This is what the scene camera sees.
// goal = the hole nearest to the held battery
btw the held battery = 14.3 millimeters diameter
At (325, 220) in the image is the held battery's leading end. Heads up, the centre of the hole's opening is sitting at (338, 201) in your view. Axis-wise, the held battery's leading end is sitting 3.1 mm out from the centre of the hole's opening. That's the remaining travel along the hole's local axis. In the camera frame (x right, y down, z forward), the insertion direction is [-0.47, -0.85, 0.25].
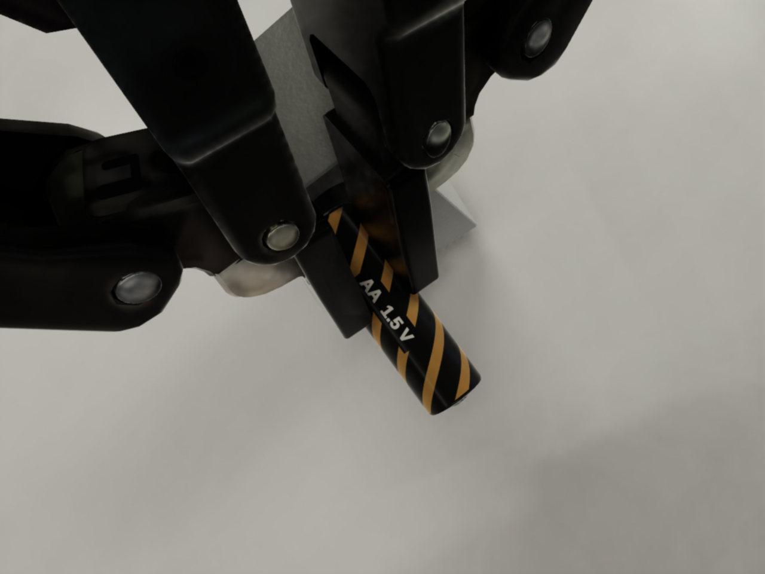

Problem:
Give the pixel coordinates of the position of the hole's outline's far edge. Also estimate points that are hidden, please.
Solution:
(344, 213)

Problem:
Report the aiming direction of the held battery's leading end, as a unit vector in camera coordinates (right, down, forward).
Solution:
[-0.60, -0.80, 0.06]

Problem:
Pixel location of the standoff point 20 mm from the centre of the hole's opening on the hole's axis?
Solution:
(380, 274)

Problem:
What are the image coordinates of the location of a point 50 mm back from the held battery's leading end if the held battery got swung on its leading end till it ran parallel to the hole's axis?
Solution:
(436, 422)

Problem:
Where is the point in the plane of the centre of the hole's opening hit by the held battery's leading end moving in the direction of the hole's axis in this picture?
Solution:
(319, 209)

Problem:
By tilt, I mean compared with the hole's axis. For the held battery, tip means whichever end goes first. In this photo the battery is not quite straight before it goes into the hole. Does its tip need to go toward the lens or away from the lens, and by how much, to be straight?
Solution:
Away from the lens, 11°

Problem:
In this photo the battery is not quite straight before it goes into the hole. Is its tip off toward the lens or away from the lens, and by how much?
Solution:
Toward the lens, 11°

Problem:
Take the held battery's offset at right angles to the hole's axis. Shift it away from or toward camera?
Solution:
Away

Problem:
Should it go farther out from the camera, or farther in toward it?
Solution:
Farther out from the camera, 0.9 mm.

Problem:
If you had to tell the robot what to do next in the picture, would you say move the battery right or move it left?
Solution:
I'd say move it right.

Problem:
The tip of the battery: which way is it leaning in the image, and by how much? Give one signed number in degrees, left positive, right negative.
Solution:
7°

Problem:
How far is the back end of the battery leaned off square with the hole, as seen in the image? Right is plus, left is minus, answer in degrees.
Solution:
7°
